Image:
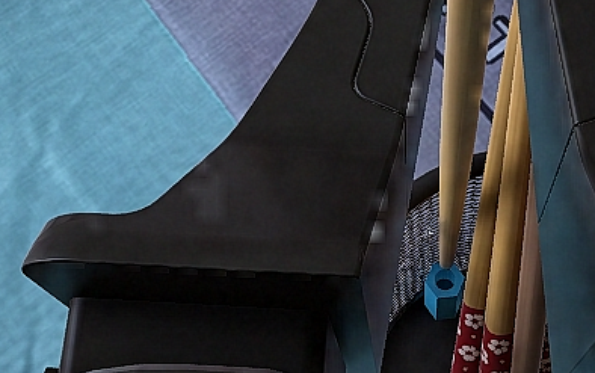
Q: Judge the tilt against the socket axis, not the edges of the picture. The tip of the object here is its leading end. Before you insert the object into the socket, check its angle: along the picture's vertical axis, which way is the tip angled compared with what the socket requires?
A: Down
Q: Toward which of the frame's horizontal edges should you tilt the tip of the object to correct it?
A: Toward the top edge
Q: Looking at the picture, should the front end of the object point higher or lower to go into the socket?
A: higher
